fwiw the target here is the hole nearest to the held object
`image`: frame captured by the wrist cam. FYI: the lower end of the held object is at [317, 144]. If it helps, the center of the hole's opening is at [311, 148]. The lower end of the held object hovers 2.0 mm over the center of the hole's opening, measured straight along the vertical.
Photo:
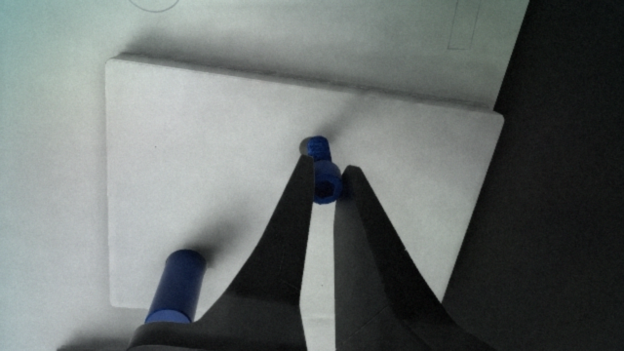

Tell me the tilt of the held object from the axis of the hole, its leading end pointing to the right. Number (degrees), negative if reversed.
7
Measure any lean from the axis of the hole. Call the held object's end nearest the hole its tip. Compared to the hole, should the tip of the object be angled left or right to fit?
Left.
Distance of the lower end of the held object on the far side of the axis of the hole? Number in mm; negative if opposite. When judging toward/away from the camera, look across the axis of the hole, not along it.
-1
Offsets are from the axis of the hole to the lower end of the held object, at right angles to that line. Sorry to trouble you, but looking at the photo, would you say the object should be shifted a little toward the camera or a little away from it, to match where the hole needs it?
away
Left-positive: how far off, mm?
-3 mm
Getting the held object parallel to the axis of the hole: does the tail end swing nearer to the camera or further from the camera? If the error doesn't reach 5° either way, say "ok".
nearer
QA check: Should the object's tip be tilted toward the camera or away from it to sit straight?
The tip should be tilted 11° away from the camera.
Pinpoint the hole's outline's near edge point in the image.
[307, 137]
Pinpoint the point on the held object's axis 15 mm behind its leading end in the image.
[320, 166]
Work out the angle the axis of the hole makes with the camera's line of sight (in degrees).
20
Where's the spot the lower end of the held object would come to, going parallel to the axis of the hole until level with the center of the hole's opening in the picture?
[317, 142]
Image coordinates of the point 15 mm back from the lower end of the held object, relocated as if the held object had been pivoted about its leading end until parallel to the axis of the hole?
[323, 158]
